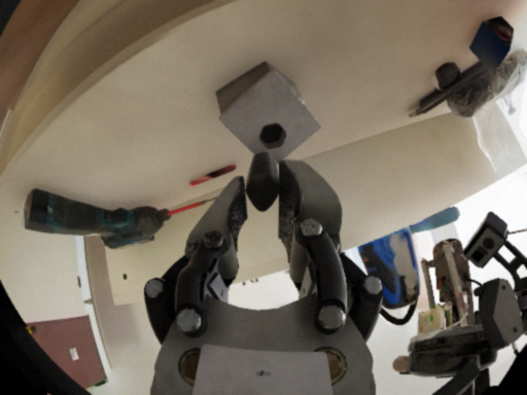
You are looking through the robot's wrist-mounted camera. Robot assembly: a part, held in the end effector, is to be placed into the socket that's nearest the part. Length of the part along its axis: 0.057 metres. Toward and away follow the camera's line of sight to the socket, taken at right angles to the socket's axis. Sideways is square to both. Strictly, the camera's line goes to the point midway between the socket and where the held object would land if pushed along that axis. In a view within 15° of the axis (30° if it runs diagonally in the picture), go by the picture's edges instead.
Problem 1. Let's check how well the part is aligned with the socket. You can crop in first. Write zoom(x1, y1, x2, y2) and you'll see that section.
zoom(190, 80, 340, 230)
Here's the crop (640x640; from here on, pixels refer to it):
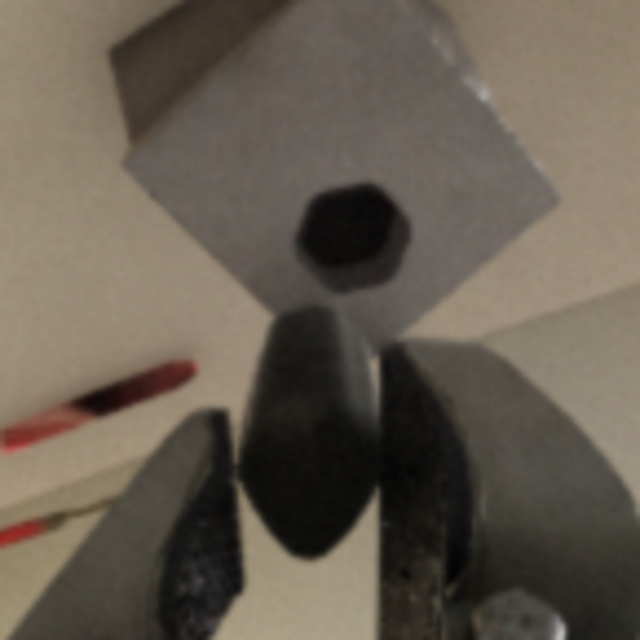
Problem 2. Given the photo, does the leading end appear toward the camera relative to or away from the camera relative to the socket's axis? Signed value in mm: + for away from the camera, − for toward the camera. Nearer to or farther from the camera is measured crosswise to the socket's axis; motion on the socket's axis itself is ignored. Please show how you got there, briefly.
Leading end at (312, 318), socket at (353, 239)
Gap along the axis ≈ 3.5 mm
Pushed straight in, it lands at (310, 311)
Its miss has a component of 52.7 px away from the camera
Scale that way ≈ 5.74 px/mm
Offset = 52.7 / 5.74 = 9.2 mm
Final answer: 9.2
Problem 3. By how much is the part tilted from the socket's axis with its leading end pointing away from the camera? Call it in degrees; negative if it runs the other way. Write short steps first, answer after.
Leading end at (312, 318)
50 mm back along its center line: (309, 511)
If it were straight, that would be at (351, 457)
The difference has a component of 40.0 px away from the camera
At about 7.28 px/mm, that's 40.0 / 7.28 = 5.5 mm
Its tail end leans asin(5.5 / 50) = 6° that way, so its leading end points toward the camera
Final answer: -6
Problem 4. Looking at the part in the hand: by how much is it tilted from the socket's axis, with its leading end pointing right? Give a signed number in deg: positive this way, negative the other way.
8
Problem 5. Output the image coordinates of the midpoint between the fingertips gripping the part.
(307, 417)
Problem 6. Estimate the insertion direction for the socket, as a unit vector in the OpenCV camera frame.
[-0.09, -0.49, 0.86]
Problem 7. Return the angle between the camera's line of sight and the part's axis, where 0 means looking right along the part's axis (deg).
28
